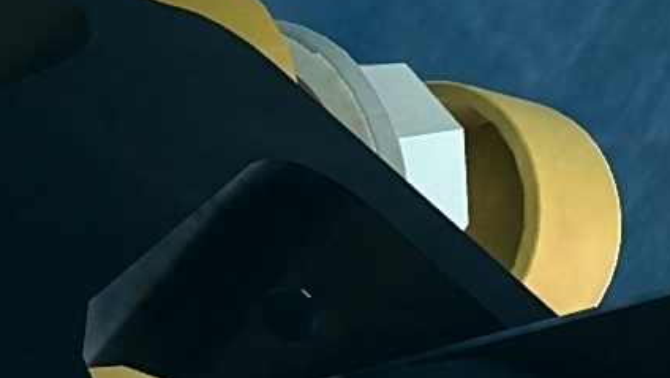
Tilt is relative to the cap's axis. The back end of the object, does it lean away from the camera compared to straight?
No

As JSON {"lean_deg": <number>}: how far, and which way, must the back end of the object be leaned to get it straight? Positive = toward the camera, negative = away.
{"lean_deg": -3}

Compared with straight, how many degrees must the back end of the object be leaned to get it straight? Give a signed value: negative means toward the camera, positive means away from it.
+3°

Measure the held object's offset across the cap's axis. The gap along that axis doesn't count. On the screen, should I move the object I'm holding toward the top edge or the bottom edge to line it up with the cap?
bottom

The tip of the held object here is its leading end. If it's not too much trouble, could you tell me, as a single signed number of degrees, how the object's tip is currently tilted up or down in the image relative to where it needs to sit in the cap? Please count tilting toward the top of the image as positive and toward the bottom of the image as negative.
+12°

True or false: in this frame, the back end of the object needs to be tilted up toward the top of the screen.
True

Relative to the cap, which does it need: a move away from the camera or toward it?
away
